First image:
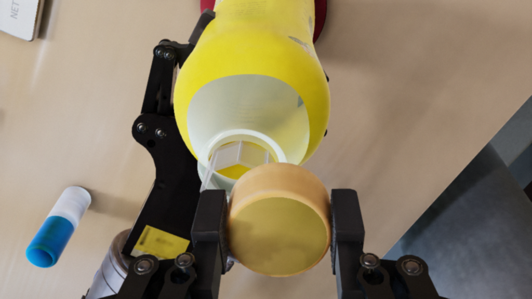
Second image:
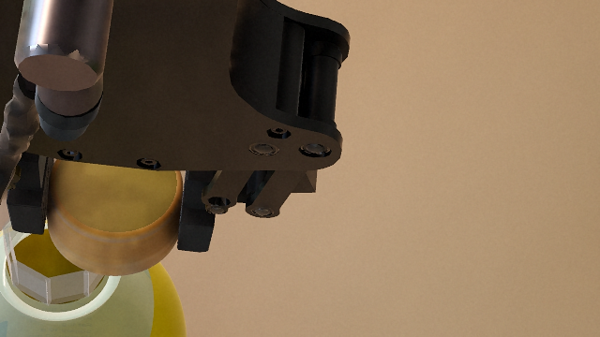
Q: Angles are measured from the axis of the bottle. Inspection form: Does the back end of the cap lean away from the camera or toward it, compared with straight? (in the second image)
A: The back end leans 4.7° away from the camera.

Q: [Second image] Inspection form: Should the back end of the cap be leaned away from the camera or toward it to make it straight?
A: The back end should be leaned 4.7° toward the camera.

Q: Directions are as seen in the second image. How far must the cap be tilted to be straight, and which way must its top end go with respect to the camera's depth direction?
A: 4.7 degrees, top end toward the camera

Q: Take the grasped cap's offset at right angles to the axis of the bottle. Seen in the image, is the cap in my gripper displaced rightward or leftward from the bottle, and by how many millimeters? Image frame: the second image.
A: Rightward, 13.5 mm

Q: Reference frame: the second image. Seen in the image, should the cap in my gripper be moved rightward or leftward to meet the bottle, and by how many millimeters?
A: Leftward, 13.5 mm

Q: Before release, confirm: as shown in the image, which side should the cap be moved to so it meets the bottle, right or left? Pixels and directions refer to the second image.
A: Left
